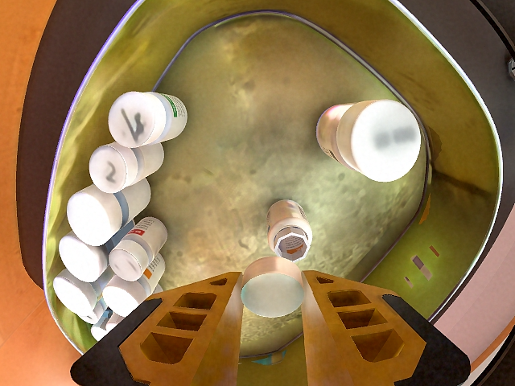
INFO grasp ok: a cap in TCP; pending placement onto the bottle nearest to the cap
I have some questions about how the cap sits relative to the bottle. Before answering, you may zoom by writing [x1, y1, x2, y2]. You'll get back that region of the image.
[210, 200, 340, 330]
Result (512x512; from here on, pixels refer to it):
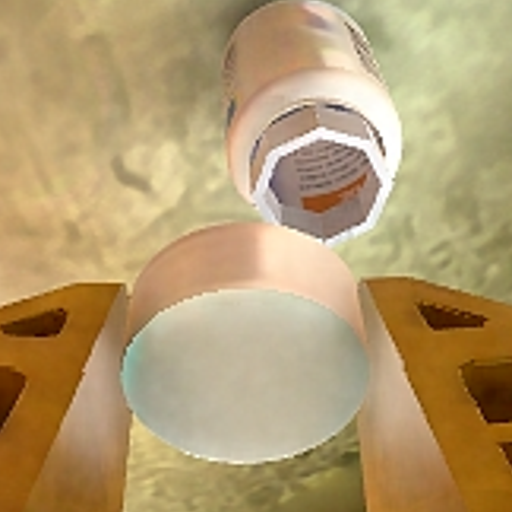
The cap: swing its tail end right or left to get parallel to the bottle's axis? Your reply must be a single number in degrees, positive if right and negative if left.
+2
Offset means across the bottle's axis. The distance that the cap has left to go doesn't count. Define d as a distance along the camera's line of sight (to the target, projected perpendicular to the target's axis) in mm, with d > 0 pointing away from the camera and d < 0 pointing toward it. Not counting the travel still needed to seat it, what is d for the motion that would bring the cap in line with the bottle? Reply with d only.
4.9
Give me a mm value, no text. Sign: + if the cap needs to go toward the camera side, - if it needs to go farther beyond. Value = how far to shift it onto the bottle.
-4.9
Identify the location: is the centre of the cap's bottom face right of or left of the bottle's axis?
left
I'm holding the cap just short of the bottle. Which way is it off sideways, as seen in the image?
Left.
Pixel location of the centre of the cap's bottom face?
(245, 312)
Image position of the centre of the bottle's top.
(324, 191)
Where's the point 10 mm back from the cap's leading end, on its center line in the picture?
(245, 379)
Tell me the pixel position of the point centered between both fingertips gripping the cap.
(243, 322)
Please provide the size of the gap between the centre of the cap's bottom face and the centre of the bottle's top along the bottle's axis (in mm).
29.5 mm
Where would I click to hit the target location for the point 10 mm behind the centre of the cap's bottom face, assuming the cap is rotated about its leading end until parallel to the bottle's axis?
(248, 376)
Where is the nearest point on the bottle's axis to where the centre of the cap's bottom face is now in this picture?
(354, 332)
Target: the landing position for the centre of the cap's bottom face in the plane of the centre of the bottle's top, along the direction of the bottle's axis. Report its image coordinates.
(236, 172)
